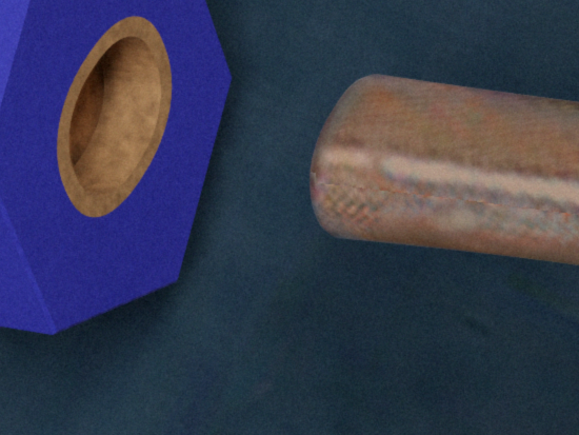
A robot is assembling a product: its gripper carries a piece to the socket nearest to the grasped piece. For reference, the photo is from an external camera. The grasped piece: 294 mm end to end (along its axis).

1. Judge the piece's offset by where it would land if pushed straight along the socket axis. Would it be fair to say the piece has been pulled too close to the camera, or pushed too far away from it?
pulled
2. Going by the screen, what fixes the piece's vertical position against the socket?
Bring it higher
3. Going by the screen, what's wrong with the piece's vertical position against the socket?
It's low
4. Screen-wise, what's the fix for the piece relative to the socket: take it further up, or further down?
Take it further up on the screen.
